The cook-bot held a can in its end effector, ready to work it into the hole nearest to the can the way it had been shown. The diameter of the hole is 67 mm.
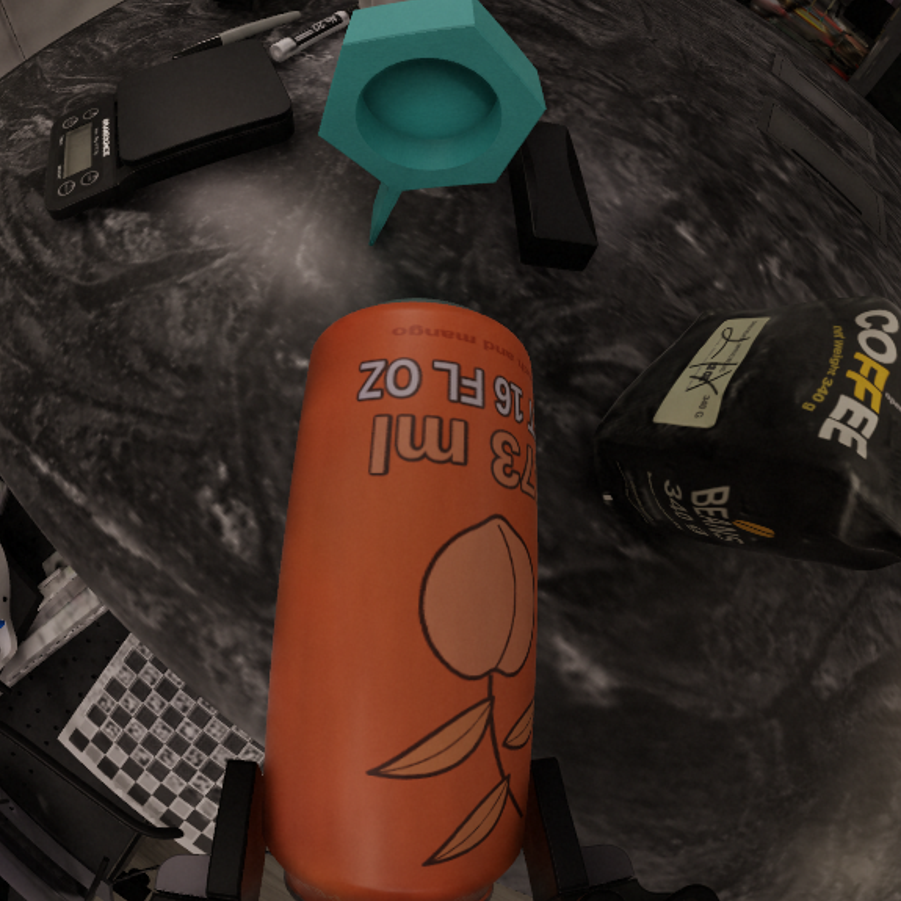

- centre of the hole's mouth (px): [428, 118]

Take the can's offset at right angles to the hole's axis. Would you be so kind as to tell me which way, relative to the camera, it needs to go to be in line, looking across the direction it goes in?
Away from the camera
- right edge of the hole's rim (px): [501, 123]
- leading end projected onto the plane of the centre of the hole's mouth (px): [430, 108]
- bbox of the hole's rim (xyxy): [355, 58, 501, 169]

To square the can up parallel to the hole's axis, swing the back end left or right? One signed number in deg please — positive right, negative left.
0
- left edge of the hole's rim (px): [355, 117]
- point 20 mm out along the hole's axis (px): [427, 145]
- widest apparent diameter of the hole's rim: 147 px
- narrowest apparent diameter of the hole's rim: 111 px

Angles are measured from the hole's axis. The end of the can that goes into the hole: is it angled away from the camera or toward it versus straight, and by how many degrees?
Away from the camera, 4°

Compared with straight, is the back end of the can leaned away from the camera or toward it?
Toward the camera
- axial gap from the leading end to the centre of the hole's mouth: 121.6 mm
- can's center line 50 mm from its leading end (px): [413, 505]
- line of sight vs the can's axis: 59°
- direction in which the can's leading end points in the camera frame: [0.06, -0.90, 0.43]
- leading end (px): [421, 345]
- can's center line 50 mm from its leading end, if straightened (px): [414, 507]
